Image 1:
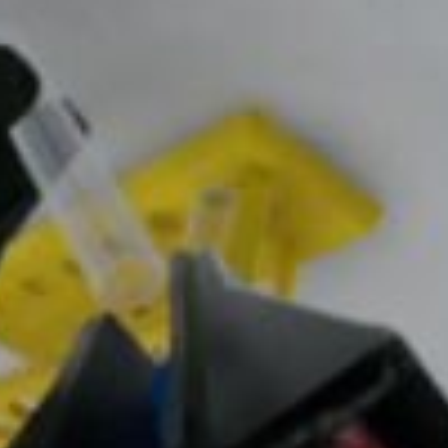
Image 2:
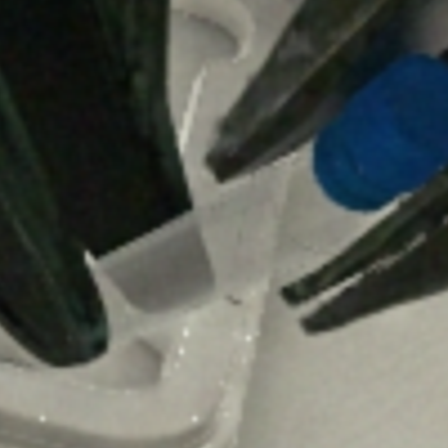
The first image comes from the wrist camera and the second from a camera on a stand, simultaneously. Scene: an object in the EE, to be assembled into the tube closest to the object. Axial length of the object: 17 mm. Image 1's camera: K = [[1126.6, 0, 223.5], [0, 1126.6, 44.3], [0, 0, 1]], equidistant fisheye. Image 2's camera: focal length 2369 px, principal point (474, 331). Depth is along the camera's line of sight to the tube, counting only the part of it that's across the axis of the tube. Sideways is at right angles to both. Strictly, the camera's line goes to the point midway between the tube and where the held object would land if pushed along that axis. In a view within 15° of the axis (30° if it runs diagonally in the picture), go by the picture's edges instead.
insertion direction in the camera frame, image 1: [-0.44, -0.50, 0.75]
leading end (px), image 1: (183, 371)
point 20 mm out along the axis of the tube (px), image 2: (413, 156)
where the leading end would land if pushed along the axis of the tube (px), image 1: (142, 304)
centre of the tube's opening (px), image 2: (317, 202)
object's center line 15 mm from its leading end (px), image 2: (425, 115)
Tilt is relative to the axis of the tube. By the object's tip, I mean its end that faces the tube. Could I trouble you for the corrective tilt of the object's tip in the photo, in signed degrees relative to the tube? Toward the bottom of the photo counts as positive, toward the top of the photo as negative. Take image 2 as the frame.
-7°
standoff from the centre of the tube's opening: 15 mm
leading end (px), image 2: (347, 172)
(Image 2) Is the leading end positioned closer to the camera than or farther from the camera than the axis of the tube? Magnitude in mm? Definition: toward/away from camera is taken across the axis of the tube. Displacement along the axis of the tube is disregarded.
closer, 6 mm
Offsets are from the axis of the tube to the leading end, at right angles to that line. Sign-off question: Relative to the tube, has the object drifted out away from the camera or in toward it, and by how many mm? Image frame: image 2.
In toward the camera, 6 mm
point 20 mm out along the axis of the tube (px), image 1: (186, 371)
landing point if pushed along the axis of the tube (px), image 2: (275, 207)
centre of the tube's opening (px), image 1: (132, 282)
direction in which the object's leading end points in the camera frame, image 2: [-0.59, 0.35, 0.73]
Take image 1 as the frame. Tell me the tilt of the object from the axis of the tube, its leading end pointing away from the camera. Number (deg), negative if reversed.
4
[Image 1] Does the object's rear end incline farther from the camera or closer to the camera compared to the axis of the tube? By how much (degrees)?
closer, 4°
